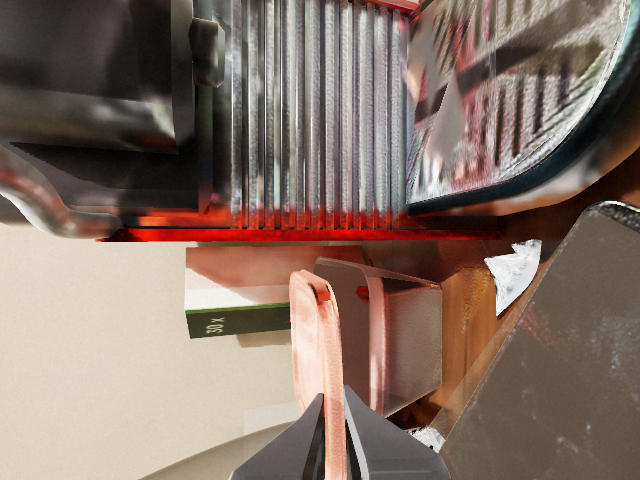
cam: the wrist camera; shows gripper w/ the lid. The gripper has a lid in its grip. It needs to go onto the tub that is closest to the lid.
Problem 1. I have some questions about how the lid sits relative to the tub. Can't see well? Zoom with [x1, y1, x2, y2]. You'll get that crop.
[160, 110, 530, 480]
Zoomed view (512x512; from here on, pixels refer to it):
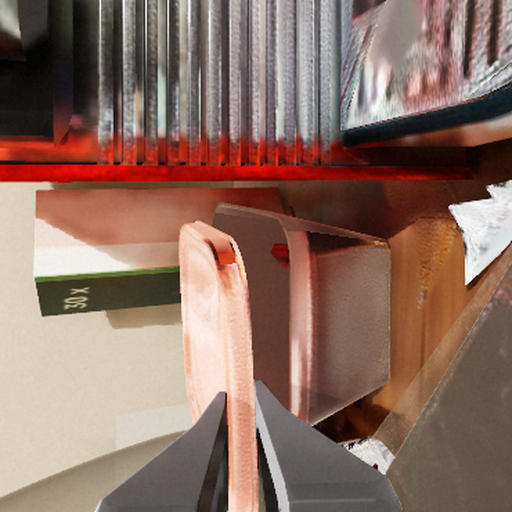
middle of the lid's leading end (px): (218, 343)
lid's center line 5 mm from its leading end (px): (207, 344)
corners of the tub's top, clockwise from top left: (211, 199), (292, 214), (291, 465), (211, 362)
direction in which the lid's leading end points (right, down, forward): [0.97, -0.05, 0.23]
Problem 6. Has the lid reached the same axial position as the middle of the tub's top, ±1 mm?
no
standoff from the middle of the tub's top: 17 mm
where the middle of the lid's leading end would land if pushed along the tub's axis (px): (253, 338)
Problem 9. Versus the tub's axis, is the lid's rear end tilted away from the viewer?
yes
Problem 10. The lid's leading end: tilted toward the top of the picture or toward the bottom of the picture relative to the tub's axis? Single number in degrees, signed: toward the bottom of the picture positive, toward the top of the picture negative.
0
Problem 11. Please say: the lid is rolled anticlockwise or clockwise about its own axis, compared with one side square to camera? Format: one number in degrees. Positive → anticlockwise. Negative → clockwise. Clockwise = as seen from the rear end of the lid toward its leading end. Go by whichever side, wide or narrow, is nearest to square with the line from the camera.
-21
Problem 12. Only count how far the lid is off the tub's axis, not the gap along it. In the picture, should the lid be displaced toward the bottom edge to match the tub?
No
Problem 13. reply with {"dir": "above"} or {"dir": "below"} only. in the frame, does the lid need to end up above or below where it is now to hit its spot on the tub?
{"dir": "above"}
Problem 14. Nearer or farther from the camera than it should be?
nearer
